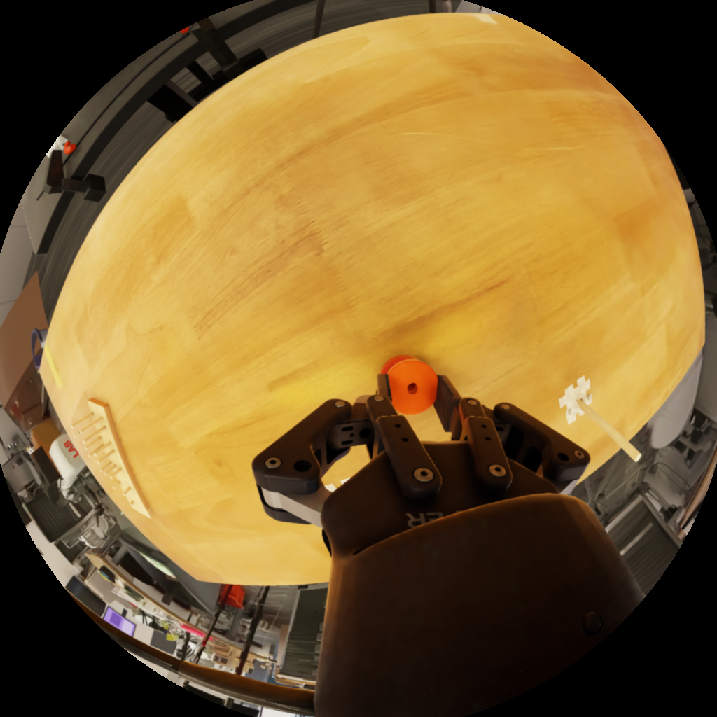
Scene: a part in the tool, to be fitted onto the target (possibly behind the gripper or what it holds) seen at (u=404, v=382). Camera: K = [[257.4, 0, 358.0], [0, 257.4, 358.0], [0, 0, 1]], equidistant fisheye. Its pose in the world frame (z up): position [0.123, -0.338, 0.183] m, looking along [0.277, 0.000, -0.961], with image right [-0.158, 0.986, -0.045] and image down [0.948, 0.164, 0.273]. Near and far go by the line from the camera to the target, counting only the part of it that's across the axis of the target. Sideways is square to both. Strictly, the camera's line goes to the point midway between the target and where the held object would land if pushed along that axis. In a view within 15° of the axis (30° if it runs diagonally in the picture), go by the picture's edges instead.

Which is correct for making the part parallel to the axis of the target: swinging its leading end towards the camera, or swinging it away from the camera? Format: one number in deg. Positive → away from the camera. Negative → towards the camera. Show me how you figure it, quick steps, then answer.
If it were straight, the part would be seen about 24° from end-on
It's seen about 15° from end-on
Its rear end leans 24 - 15 = 9° towards the camera, so its leading end points away from the camera
Answer: -9
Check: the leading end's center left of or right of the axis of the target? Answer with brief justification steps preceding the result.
Leading end at (410, 385), target at (404, 382)
Gap along the axis ≈ 10.4 mm
Pushed straight on, it lands at (408, 380)
Its miss has a component of 4.0 px right
Scale that way ≈ 1.38 px/mm
Offset = 4.0 / 1.38 = 2.9 mm
Answer: right
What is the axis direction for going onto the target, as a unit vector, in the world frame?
[0.00, 0.00, -1.00]
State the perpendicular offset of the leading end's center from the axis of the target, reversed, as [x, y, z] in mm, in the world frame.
[2.1, -2.2, 0.0]
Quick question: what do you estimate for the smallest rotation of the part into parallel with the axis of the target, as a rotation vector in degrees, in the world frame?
[-1, 11, 0]
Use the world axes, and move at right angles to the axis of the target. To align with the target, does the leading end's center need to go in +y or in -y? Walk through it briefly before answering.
Move right ≈ -2.9 mm, along [-0.52, 0.86, 0.00]
Move away from the camera ≈ 0.6 mm, along [0.86, 0.52, 0.00]
y: -2.9 × 0.86 + 0.6 × 0.52 = -2.2 mm
Answer: -y
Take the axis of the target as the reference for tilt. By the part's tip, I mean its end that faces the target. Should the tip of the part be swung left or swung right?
It should be swung right.
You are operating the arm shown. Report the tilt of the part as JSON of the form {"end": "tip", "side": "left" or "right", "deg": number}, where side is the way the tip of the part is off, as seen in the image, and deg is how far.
{"end": "tip", "side": "left", "deg": 5}
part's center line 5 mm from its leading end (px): (411, 387)
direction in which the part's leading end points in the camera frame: [0.03, -0.09, 1.00]
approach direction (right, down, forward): [0.05, -0.27, 0.96]
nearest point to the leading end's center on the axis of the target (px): (406, 387)
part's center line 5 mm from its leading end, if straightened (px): (411, 388)
